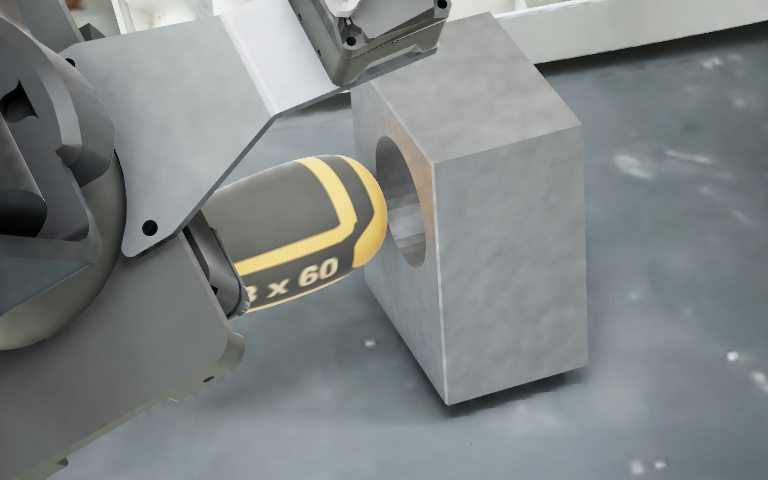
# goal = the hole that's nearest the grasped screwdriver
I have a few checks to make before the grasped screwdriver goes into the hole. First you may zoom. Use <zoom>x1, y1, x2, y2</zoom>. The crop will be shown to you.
<zoom>130, 20, 470, 360</zoom>
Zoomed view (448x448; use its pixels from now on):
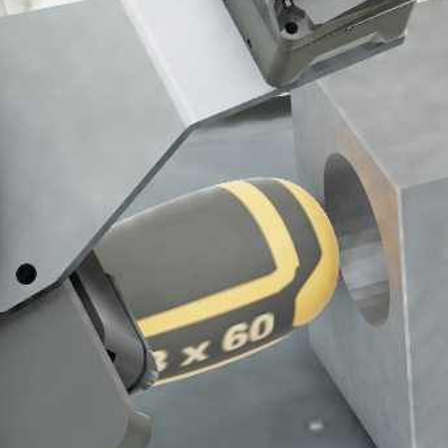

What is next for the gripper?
Swing the grasped screwdriver's back end 5° toward the top of the picture and 11° to the far side, pivoting on its leading end. Move the grasped screwdriver 3 mm toward the bottom of the picture and 15 mm to the near side. Then push it straight in.
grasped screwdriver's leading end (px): [323, 234]
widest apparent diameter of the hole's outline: 181 px
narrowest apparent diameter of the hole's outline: 48 px
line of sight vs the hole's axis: 74°
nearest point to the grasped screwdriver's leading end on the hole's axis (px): [347, 242]
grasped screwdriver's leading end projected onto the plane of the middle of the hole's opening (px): [332, 232]
